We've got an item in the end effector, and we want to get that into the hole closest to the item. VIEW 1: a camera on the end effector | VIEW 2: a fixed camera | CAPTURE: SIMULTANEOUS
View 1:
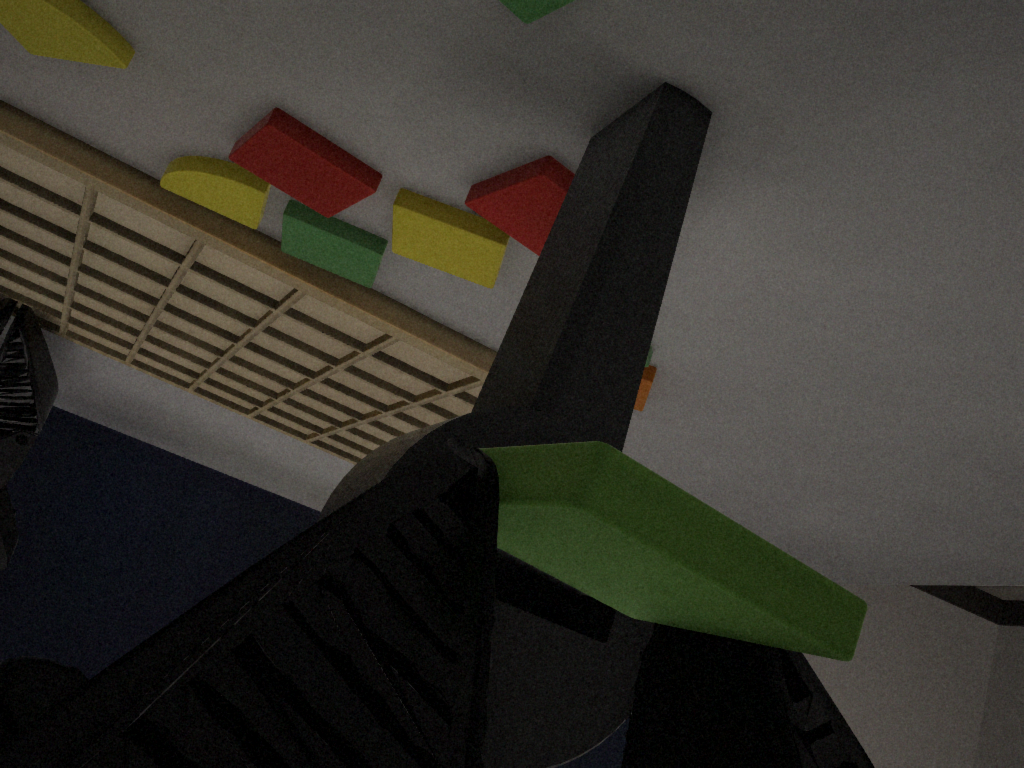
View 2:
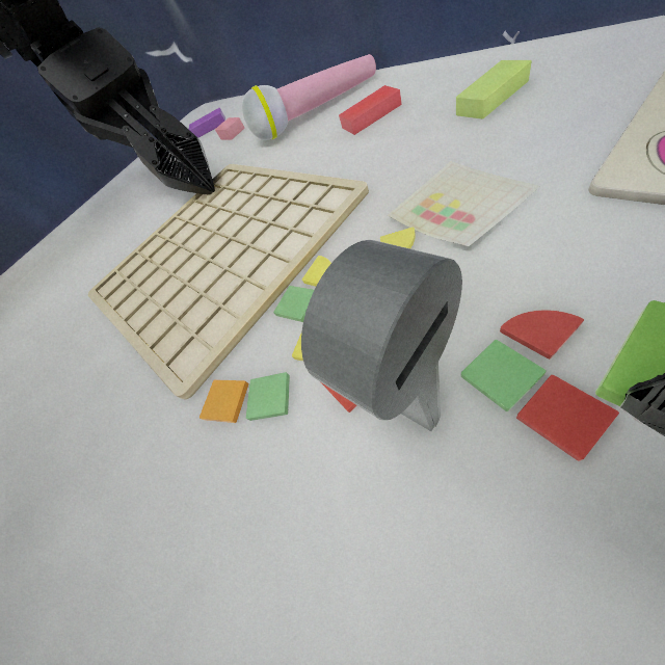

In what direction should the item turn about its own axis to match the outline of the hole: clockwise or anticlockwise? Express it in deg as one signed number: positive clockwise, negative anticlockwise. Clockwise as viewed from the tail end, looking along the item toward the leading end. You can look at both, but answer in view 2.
-3
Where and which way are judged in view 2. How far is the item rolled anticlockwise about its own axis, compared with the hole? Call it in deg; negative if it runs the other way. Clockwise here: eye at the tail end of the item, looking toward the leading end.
-3
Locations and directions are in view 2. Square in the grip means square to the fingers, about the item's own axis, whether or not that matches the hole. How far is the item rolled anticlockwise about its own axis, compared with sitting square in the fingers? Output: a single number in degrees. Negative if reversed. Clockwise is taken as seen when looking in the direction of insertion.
0
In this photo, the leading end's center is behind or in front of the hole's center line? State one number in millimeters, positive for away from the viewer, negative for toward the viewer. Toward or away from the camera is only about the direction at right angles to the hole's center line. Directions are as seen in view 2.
7.9
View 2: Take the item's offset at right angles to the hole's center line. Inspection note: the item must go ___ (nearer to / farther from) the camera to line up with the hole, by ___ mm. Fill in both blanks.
Nearer to, 7.9 mm
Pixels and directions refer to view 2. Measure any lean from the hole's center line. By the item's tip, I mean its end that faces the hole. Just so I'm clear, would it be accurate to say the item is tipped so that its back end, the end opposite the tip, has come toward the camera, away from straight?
Yes
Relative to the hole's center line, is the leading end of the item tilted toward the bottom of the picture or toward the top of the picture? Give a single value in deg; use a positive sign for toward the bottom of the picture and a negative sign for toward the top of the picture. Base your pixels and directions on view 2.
-4
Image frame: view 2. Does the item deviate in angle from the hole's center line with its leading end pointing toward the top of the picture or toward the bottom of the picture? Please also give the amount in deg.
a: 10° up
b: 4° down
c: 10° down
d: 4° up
d
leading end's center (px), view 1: [534, 539]
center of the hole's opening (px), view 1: [526, 585]
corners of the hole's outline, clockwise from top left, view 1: [441, 522], [620, 599], [606, 644], [423, 569]
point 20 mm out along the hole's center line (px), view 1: [607, 591]
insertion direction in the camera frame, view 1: [-0.42, 0.15, 0.90]
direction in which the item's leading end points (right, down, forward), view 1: [-0.49, 0.09, 0.87]
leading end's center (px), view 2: [623, 345]
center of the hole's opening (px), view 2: [423, 344]
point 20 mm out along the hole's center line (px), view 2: [504, 379]
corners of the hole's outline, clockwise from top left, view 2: [447, 300], [447, 313], [398, 390], [395, 381]
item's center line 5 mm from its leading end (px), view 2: [654, 356]
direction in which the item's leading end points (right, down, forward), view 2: [-0.68, -0.43, 0.59]
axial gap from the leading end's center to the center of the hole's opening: 36.1 mm
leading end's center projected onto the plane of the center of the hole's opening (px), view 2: [454, 294]
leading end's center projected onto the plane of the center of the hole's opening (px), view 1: [399, 541]
